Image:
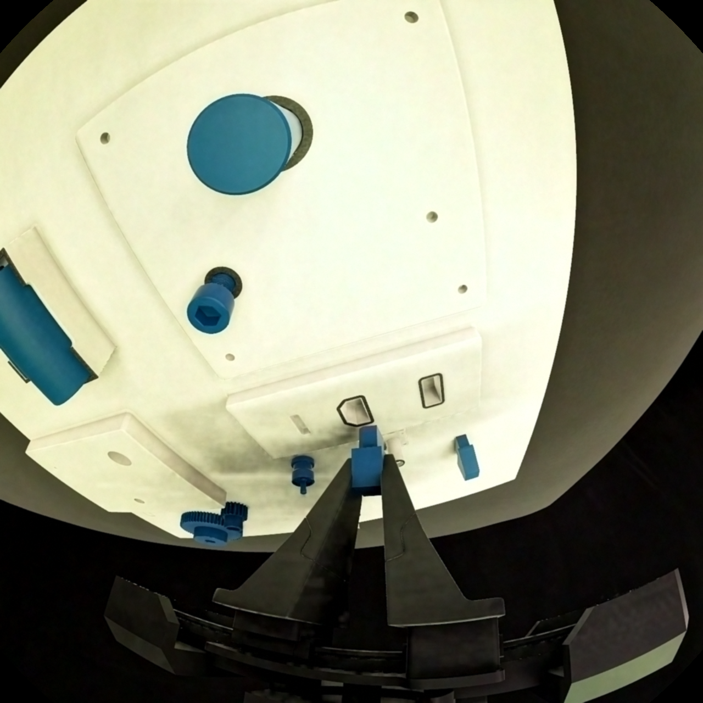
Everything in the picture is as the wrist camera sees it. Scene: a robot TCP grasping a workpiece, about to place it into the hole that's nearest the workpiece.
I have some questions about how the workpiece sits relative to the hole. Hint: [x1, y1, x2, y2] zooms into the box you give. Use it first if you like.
[270, 360, 410, 500]
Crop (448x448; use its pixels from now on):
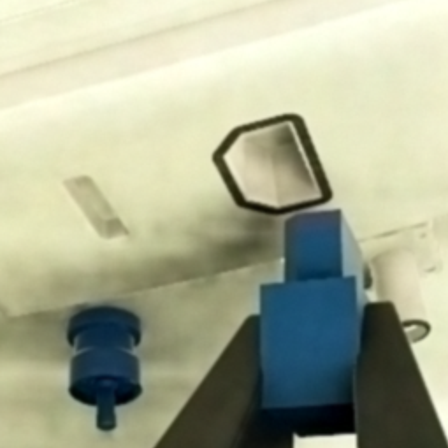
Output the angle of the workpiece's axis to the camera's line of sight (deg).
68
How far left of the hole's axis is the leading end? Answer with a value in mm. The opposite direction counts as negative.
-6
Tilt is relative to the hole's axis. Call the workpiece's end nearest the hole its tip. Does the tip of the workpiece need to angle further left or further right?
Further left
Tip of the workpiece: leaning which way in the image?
Right
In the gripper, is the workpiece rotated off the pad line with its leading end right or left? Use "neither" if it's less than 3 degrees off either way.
neither
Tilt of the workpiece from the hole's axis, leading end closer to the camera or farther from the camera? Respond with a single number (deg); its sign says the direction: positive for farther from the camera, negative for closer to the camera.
-12
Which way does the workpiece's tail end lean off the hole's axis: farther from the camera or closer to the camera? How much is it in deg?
12 degrees farther
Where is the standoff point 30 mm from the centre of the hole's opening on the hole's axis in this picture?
(298, 351)
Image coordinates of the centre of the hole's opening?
(271, 170)
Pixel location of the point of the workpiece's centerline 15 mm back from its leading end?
(325, 337)
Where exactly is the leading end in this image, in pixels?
(323, 234)
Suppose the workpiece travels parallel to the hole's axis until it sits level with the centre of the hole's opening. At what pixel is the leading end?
(311, 165)
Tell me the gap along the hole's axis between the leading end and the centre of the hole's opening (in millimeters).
12
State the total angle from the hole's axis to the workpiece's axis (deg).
14
